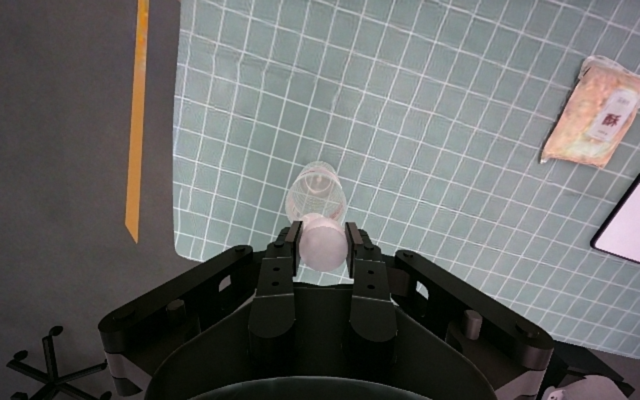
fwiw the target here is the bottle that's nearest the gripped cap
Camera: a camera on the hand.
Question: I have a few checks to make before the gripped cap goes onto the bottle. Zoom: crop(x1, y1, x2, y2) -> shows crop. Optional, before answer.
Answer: crop(260, 190, 360, 290)
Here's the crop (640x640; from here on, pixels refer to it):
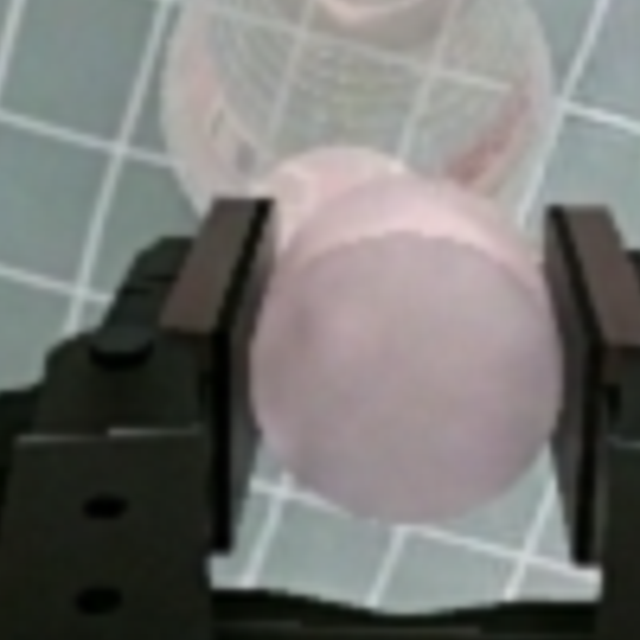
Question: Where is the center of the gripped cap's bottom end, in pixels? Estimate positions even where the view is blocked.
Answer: (407, 308)
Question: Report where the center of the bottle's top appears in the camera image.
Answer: (342, 245)
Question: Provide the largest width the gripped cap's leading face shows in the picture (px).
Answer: 276
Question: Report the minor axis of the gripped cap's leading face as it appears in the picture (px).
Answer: 262
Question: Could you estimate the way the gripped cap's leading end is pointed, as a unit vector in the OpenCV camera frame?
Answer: [0.02, -0.17, 0.99]
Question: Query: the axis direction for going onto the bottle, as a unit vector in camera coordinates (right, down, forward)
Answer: [0.01, -0.27, 0.96]
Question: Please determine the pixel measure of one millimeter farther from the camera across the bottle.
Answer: 7.5
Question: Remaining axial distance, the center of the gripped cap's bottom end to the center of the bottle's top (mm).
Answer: 18.2 mm
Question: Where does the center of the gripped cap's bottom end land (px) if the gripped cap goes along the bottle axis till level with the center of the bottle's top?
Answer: (407, 244)
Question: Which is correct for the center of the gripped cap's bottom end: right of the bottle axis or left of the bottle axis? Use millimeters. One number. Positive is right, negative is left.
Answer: 8.0
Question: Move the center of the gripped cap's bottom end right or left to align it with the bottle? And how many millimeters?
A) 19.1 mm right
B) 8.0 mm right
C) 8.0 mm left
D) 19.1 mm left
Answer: C
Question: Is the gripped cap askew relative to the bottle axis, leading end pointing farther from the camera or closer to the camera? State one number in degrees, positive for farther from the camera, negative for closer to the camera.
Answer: 6
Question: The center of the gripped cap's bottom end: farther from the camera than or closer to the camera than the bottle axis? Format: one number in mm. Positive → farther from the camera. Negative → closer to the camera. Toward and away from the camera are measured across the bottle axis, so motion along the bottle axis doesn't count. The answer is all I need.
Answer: -0.6
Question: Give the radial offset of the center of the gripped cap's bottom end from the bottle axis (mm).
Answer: 8.0
